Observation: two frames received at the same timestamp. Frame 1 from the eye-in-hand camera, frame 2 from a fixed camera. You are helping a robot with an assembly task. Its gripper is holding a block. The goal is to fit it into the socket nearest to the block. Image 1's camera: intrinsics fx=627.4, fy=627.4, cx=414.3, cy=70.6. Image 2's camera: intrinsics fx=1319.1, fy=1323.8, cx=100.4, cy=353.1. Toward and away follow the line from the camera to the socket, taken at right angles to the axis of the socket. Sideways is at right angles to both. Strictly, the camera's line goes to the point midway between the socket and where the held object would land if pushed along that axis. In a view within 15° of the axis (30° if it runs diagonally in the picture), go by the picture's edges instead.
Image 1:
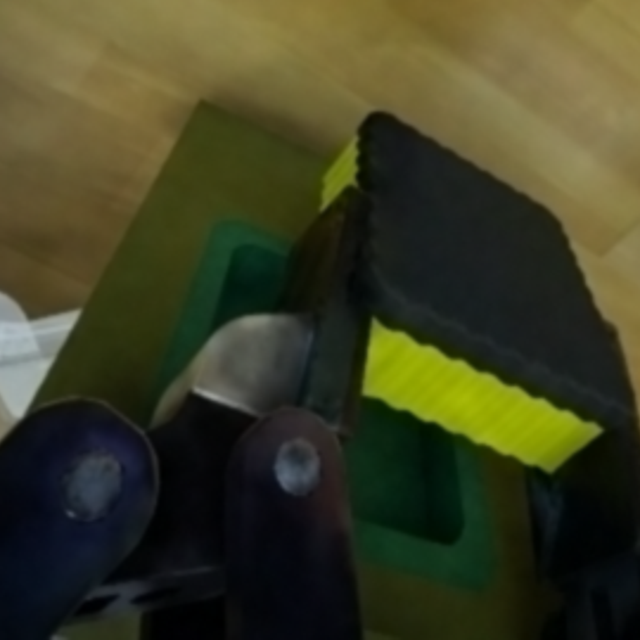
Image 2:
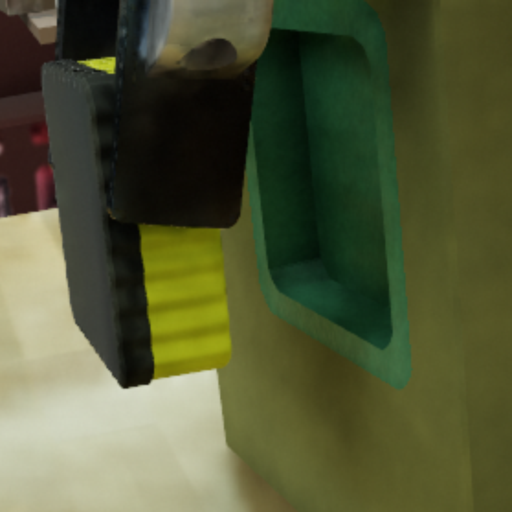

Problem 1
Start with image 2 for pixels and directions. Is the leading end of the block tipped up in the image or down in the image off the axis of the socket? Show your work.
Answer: Leading end at (183, 201)
10 mm back along its center line: (129, 209)
If it were straight, that would be at (130, 212)
The difference has a component of 3.1 px up in the image
At about 5.65 px/mm, that's 3.1 / 5.65 = 0.5 mm
Its tail end leans asin(0.5 / 10) = 3° that way, so its leading end points down in the image
Final answer: Down
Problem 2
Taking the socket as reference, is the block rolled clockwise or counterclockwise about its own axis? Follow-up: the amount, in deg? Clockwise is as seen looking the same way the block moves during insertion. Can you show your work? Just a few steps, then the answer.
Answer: Across its leading end, its midline runs from (168, 58) to (196, 335)
Matched to the socket, that would run from (169, 58) to (195, 334)
So it's rolled about 1° counterclockwise
Final answer: Counterclockwise, 1°
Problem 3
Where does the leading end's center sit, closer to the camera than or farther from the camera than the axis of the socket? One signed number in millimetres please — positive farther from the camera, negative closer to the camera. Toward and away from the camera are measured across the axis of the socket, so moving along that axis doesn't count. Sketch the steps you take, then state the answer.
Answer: Image 2: leading end at (183, 201), socket at (312, 179)
Image 1: leading end at (428, 306), socket at (337, 373)
Let g be the gap along the axis, d the offset away from image 2's camera, and s the offset downward in image 2
s ≈ -1.0 mm
In image 2 it looks 23.2 mm out along the axis: 0.92 g + 0.39 d = 23.2
In image 1 it looks 6.3 mm across the axis (right is positive): 0.77 d - 0.64 s = 6.3
Solving: g = 22.1 mm, d = 7.4 mm
Final answer: +7.4
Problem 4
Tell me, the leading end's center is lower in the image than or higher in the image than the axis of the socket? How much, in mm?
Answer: Higher, 1.0 mm
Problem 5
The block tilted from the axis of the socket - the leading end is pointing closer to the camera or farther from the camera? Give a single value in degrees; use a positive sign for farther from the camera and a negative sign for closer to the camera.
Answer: -4
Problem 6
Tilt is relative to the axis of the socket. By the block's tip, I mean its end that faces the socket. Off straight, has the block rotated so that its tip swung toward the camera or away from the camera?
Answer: Toward the camera
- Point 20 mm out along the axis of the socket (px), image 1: (388, 302)
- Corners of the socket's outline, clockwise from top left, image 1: (236, 236), (436, 319), (469, 553), (170, 461)
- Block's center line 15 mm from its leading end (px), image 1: (477, 255)
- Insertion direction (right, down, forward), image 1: [-0.52, 0.80, 0.30]
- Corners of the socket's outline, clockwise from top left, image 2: (240, 24), (368, 37), (394, 357), (269, 286)
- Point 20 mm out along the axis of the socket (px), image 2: (207, 201)
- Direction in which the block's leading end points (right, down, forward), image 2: [0.97, -0.17, 0.15]
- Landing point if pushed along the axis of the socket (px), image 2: (295, 177)
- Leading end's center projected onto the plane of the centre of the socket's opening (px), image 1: (370, 382)
